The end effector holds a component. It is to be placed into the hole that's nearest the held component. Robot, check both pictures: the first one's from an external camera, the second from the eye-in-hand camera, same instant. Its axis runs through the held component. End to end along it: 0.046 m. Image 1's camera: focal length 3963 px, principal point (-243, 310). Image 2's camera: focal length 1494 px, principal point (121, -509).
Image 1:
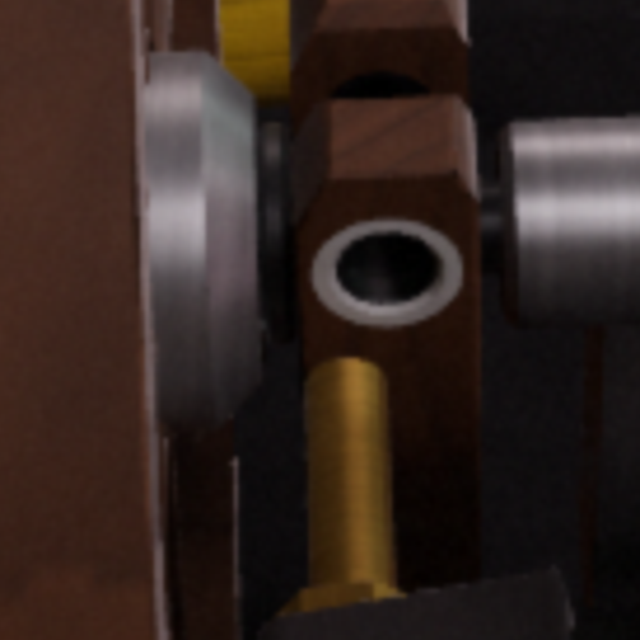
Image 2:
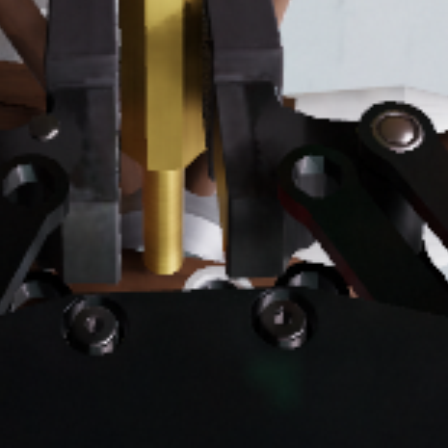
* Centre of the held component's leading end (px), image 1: (345, 374)
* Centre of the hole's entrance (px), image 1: (387, 272)
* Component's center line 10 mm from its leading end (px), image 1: (349, 500)
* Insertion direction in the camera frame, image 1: [0.08, -0.73, 0.68]
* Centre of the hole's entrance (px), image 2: (219, 298)
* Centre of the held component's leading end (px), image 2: (163, 263)
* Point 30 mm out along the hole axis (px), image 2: (225, 106)
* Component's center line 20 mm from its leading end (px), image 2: (162, 138)
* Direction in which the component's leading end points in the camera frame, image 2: [0.01, 0.93, 0.36]
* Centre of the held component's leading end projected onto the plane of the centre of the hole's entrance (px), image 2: (163, 272)
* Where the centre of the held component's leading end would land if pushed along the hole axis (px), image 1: (345, 355)
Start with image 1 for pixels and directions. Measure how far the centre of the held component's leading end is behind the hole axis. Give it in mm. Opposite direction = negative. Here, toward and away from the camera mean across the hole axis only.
7
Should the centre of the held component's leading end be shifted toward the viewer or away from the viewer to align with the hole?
Toward
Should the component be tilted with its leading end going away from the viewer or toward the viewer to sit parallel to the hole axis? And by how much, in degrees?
Away, 0.8 degrees
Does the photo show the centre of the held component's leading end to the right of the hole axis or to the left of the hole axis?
Left
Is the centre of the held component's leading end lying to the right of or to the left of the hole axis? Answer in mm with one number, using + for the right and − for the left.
-3
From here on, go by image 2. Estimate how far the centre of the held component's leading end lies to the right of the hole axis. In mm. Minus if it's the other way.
-7
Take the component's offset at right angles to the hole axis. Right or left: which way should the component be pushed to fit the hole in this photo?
It should be pushed to the right.
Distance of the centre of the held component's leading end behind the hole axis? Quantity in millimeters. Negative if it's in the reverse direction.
3
